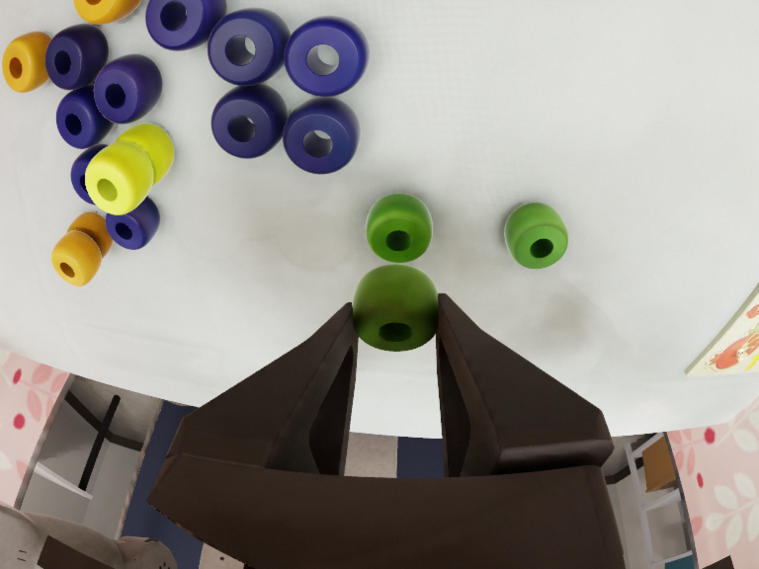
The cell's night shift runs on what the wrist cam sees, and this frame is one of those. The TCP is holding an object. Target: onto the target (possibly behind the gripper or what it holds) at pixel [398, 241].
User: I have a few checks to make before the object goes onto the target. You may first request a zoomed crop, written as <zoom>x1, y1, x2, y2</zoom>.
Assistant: <zoom>280, 170, 480, 370</zoom>
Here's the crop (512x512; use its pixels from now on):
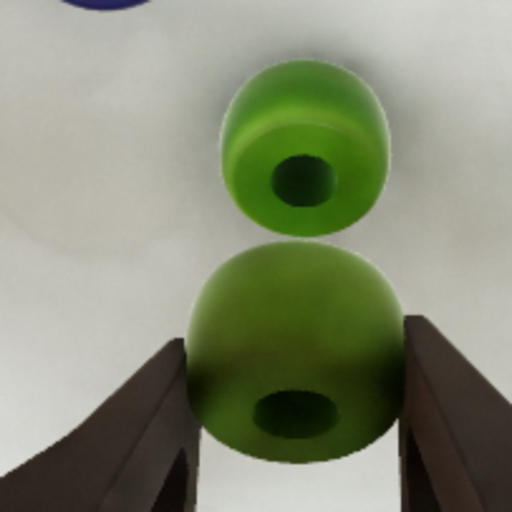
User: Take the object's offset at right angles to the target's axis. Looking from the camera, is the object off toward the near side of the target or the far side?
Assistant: Near side
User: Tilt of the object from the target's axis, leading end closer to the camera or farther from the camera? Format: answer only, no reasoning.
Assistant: closer
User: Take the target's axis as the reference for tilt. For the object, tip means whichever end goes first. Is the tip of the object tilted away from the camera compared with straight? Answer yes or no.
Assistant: no
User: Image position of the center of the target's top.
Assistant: [304, 182]
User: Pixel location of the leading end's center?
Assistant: [297, 299]
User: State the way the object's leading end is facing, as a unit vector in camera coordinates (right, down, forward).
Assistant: [0.04, -0.75, 0.66]
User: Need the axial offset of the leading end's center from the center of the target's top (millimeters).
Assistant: 31.4
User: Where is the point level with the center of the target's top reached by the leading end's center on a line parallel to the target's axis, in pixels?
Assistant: [301, 160]
